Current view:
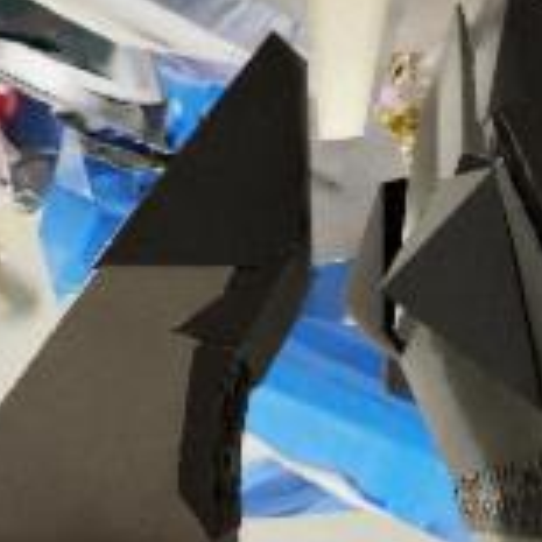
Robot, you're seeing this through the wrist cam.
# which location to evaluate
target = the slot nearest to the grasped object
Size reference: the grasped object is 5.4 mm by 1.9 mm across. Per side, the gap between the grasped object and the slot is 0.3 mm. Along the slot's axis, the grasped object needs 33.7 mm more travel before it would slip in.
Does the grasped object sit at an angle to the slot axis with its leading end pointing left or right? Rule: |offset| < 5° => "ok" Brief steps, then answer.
Leading end at (340, 130)
30 mm back along its center line: (343, 69)
If it were straight, that would be at (342, 91)
The difference has a component of 0.0 px left
At about 10.93 px/mm, that's 0.0 / 10.93 = 0.0 mm
Its tail end leans asin(0.0 / 30) = 0° that way
Answer: ok

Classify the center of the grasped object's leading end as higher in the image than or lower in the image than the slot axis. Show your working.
Leading end at (340, 130), slot at (323, 179)
Gap along the axis ≈ 33.7 mm
Pushed straight in, it lands at (338, 154)
Its miss has a component of 25.5 px up in the image
Scale that way ≈ 5.85 px/mm
Offset = 25.5 / 5.85 = 4.4 mm
Answer: higher

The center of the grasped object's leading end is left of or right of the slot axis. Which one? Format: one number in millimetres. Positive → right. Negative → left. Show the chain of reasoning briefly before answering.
Leading end at (340, 130), slot at (323, 179)
Gap along the axis ≈ 33.7 mm
Pushed straight in, it lands at (338, 154)
Its miss has a component of 15.0 px right
Scale that way ≈ 5.95 px/mm
Offset = 15.0 / 5.95 = 2.5 mm
Answer: +2.5

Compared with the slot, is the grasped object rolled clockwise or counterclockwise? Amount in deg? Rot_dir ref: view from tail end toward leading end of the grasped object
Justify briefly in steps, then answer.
Across its leading end, its midline runs from (319, 132) to (361, 128)
Matched to the slot, that would run from (320, 123) to (360, 137)
So it's rolled about 25° counterclockwise
Answer: counterclockwise, 25°

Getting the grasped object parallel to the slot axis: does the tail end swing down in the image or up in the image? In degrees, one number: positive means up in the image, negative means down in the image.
-4

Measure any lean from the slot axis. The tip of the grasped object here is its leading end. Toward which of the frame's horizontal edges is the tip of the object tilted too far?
Toward the bottom edge

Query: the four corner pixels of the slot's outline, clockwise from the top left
(309, 166), (343, 178), (338, 192), (303, 180)

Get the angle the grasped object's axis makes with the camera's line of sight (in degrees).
11°

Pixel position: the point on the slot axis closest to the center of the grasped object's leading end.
(320, 164)
